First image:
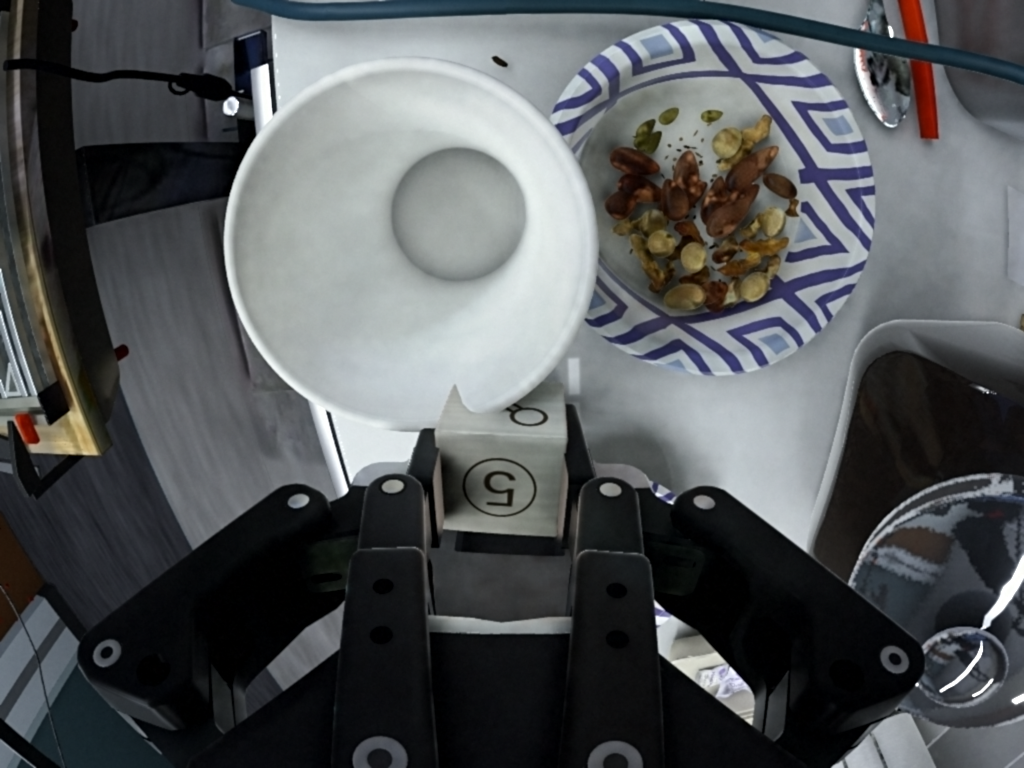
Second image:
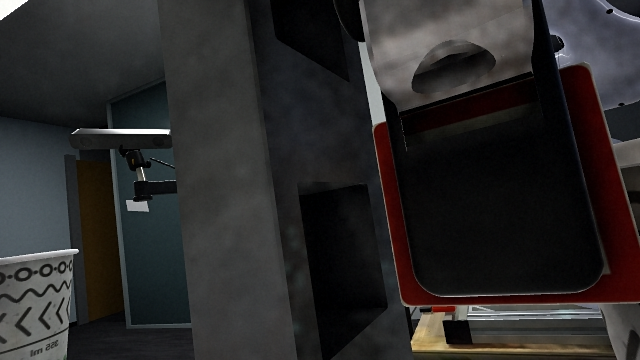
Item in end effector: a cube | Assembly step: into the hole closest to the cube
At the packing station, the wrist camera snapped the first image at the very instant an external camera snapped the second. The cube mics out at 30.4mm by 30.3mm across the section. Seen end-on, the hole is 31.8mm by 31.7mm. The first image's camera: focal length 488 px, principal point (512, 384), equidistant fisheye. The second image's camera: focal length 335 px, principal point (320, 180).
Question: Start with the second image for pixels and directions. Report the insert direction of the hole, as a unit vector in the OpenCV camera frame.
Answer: [-0.84, 0.19, 0.51]

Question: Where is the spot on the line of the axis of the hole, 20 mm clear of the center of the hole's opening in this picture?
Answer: (446, 246)

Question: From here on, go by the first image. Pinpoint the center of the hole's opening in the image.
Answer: (510, 519)

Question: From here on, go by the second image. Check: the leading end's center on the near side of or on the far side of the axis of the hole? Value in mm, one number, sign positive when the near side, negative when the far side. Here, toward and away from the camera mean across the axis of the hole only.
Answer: -2.1

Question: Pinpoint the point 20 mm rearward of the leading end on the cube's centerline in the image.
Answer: (522, 193)

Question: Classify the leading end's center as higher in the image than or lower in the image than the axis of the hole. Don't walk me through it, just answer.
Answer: Higher

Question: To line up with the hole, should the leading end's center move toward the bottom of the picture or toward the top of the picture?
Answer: Down

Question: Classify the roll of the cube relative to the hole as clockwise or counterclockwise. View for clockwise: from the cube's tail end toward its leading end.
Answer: Clockwise

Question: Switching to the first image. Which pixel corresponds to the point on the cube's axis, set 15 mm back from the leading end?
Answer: (504, 454)

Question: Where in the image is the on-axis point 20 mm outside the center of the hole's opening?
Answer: (513, 466)

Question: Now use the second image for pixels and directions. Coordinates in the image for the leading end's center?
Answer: (410, 211)

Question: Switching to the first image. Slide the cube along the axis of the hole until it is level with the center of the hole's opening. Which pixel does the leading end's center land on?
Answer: (501, 534)

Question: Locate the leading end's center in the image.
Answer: (503, 498)

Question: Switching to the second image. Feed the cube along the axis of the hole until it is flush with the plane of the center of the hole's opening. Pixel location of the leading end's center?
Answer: (349, 219)

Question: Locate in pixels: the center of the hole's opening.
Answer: (349, 254)

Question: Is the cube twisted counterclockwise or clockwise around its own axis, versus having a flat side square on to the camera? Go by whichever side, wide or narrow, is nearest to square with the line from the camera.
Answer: Clockwise
